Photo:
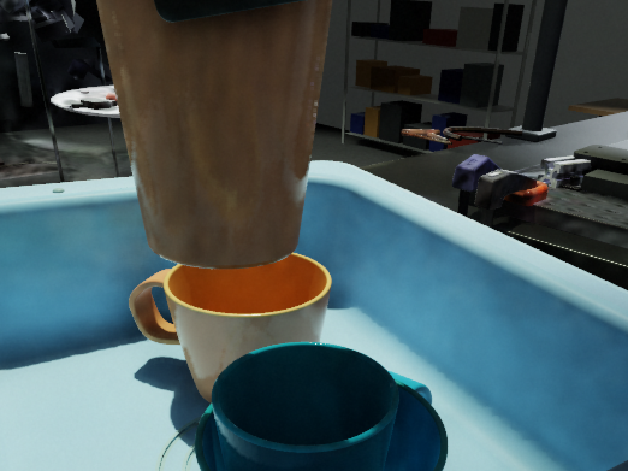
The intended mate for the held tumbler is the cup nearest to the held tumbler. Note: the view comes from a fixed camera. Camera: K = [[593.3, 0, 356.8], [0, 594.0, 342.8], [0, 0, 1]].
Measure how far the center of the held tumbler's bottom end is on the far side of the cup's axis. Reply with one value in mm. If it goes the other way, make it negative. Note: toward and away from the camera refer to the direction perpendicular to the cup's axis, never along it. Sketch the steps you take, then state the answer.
Leading end at [224, 244], cup at [306, 388]
Gap along the axis ≈ 28.9 mm
Pushed straight in, it lands at [232, 362]
Its miss has a component of 28.1 px away from the camera
Scale that way ≈ 2.43 px/mm
Offset = 28.1 / 2.43 = 11.6 mm
So: 11.6

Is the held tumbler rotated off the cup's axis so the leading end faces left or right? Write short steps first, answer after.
Leading end at [224, 244]
30 mm back along its center line: [220, 88]
If it were straight, that would be at [215, 88]
The difference has a component of 4.6 px right
At about 5.58 px/mm, that's 4.6 / 5.58 = 0.8 mm
Its upper end leans asin(0.8 / 30) = 2° that way, so its leading end points left
So: Left
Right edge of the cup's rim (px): [391, 384]
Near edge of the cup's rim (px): [313, 444]
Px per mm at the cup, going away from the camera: 2.6
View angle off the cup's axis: 56 degrees
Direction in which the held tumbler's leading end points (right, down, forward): [-0.08, 0.88, 0.47]
